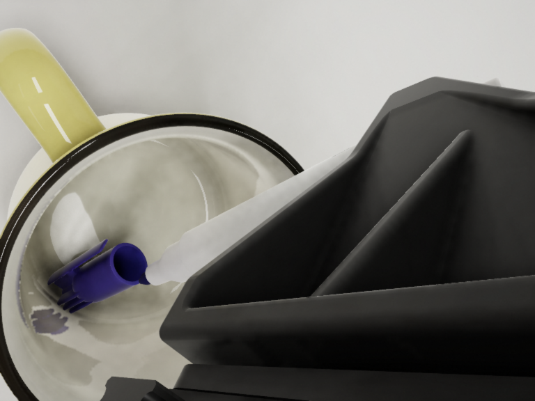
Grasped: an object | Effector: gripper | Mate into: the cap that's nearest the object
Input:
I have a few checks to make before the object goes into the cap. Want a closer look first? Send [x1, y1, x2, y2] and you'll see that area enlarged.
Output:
[60, 220, 210, 370]
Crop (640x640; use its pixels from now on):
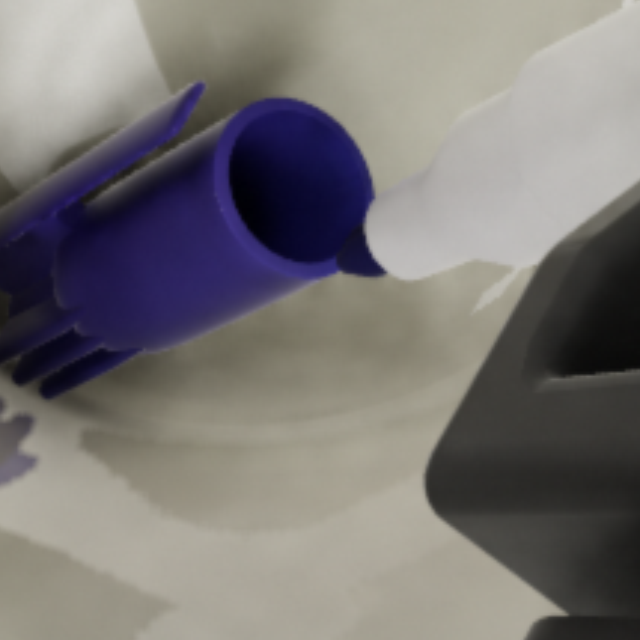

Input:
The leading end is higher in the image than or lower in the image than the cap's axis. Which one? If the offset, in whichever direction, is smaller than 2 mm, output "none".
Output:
lower

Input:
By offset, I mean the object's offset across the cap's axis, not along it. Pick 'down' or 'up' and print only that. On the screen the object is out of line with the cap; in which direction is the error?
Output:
down

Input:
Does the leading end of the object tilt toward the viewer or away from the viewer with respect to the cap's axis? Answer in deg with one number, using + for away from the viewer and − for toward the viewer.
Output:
-1

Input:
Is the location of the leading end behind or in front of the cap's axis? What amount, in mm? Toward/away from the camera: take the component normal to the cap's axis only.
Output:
in front, 5 mm

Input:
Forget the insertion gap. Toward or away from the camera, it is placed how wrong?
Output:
Too much toward the camera

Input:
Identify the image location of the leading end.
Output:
[342, 263]

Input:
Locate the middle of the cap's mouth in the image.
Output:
[298, 185]

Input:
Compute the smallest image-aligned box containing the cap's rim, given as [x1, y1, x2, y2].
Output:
[229, 109, 364, 263]

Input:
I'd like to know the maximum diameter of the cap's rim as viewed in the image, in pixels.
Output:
159 px

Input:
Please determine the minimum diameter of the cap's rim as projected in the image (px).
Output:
127 px

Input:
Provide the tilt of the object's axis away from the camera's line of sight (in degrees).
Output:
41°

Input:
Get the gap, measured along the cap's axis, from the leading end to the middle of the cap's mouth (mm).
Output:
7 mm

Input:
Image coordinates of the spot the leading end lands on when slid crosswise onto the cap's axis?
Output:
[348, 159]

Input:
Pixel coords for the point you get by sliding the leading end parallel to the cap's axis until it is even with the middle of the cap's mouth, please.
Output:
[292, 288]
